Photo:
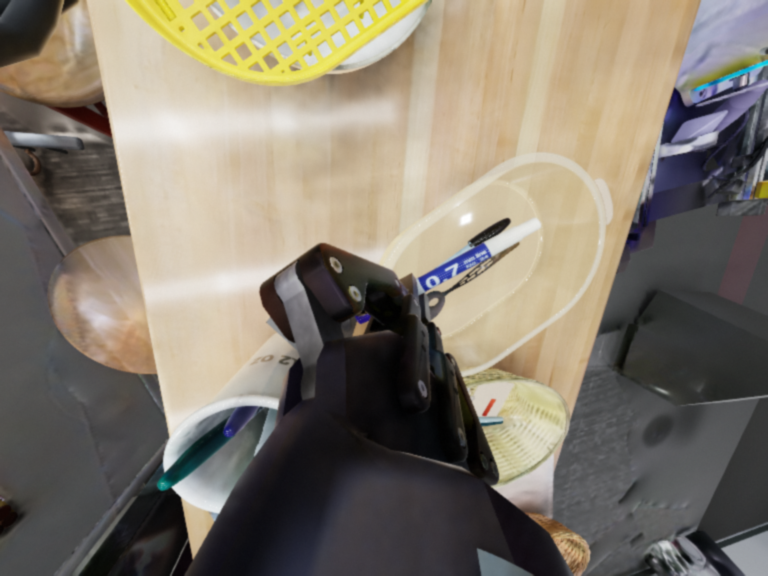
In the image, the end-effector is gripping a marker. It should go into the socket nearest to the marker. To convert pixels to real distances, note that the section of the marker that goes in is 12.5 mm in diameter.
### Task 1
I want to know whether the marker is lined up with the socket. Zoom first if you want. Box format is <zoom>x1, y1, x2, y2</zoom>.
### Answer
<zoom>310, 280, 410, 380</zoom>
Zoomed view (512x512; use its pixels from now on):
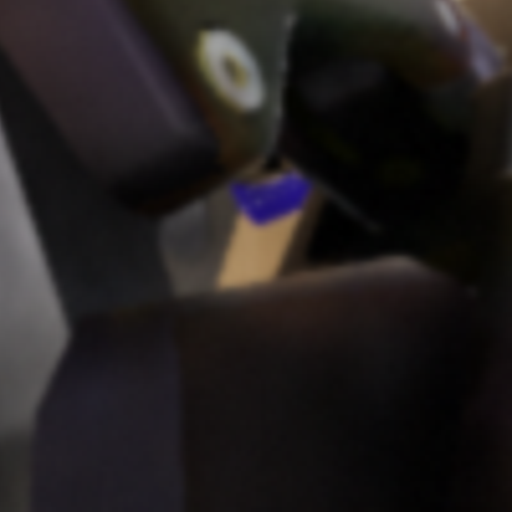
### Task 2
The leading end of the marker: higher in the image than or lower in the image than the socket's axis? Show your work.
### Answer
Leading end at (250, 197), socket at (175, 206)
Gap along the axis ≈ 14.3 mm
Pushed straight in, it lands at (178, 232)
Its miss has a component of 24.9 px down in the image
Scale that way ≈ 6.32 px/mm
Offset = 24.9 / 6.32 = 3.9 mm
Final answer: lower
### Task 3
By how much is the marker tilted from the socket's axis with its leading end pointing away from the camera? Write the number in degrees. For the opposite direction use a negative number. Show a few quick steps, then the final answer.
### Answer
If it were straight, the marker would be seen about 60° from end-on
It's seen about 64° from end-on
Its rear end leans 64 - 60 = 4° away from the camera, so its leading end points toward the camera
Final answer: -4
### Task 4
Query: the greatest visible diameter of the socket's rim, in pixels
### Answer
99 px
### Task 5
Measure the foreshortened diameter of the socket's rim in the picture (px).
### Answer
56 px
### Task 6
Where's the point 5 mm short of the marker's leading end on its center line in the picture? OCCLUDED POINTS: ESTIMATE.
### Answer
(276, 183)
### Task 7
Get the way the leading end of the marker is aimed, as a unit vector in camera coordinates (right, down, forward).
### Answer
[-0.83, 0.47, 0.29]
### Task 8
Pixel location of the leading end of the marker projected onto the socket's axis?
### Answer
(245, 171)
